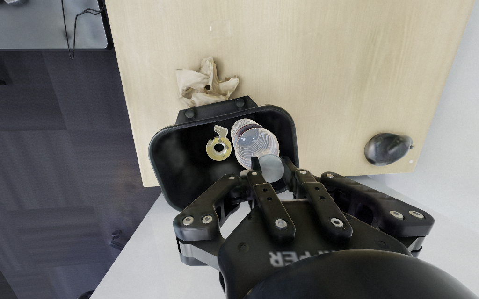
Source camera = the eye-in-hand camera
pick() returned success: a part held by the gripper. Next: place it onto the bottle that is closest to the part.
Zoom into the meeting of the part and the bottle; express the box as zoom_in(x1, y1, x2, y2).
zoom_in(220, 100, 320, 200)
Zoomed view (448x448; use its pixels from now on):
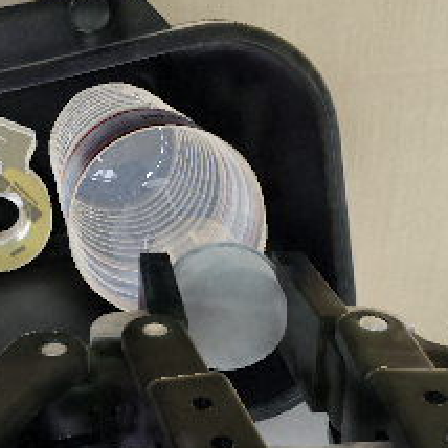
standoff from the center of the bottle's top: 0.012 m
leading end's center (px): (220,296)
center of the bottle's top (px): (205,279)
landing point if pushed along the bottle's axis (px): (207,278)

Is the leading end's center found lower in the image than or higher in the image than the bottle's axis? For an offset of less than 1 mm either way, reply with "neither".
neither

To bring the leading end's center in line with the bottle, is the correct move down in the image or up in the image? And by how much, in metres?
0.000 m
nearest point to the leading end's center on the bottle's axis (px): (218,297)

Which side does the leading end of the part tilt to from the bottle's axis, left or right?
right

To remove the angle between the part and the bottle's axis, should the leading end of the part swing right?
no
